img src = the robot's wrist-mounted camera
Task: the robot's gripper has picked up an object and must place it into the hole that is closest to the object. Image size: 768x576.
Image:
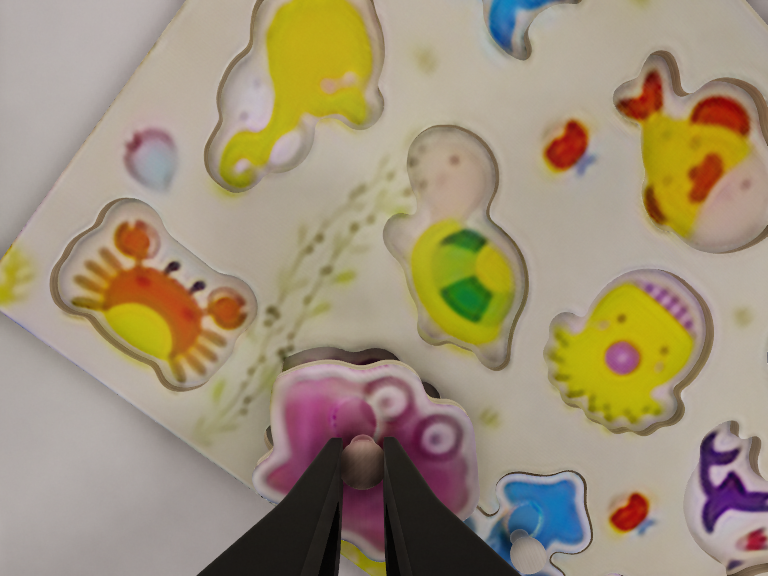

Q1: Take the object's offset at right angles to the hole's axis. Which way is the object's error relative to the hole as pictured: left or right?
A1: Right
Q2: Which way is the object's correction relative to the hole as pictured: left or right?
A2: Left
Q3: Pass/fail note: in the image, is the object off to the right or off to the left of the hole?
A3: Off to the right
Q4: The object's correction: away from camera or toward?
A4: Away from the camera.
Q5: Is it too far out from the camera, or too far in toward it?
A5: Too far in toward the camera, 5.5 mm.
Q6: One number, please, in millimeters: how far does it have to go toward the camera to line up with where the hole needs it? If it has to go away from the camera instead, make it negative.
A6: -5.5 mm
